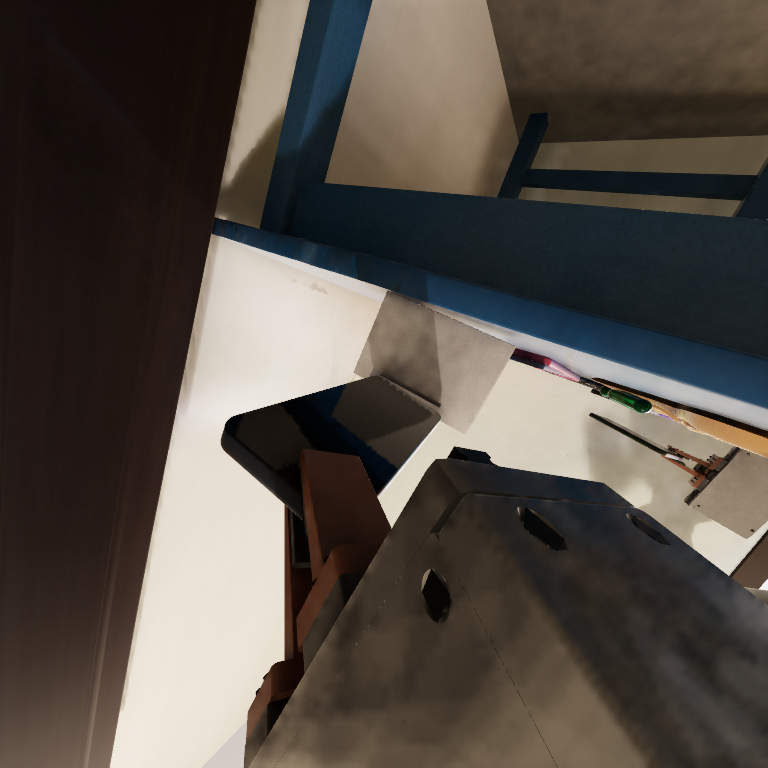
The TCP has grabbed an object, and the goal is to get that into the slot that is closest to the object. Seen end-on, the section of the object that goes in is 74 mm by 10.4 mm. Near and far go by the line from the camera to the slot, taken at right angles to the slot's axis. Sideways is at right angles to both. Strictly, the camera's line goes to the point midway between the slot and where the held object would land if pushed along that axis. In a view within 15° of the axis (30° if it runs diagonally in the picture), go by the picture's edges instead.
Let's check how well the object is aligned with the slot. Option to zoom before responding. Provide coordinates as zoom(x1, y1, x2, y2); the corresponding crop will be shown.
zoom(150, 260, 470, 580)
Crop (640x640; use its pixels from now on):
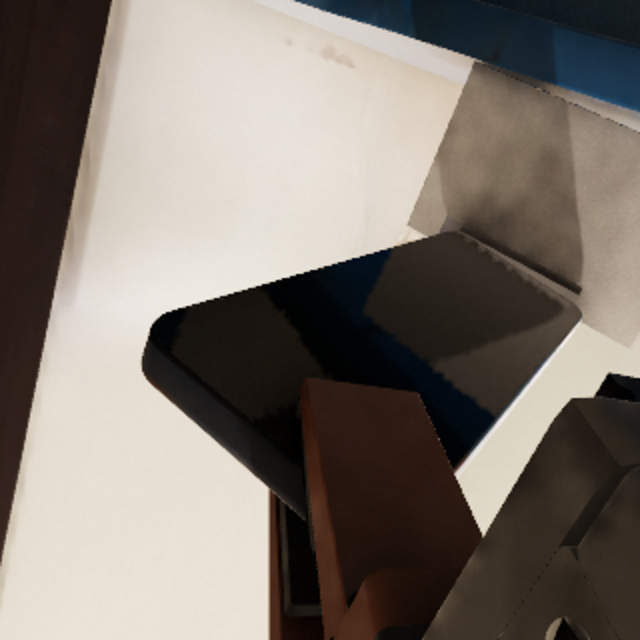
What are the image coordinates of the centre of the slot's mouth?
(507, 260)
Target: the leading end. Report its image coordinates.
(514, 277)
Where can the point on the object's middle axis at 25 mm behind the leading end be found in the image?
(495, 288)
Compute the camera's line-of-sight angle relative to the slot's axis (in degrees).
19
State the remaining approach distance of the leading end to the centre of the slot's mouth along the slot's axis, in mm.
Hard to tell from this far: about 0 to 14 mm. A closer look would help.
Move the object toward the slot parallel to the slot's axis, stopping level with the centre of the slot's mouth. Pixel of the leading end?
(516, 276)
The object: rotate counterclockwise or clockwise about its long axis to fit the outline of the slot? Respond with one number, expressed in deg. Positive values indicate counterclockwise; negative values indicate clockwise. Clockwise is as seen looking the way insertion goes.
3
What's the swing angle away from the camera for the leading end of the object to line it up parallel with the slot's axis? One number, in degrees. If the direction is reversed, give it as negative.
3
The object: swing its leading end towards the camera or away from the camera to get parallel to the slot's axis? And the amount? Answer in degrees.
3° away
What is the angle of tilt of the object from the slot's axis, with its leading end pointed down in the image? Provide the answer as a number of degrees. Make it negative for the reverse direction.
-1
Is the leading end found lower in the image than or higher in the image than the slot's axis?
Lower
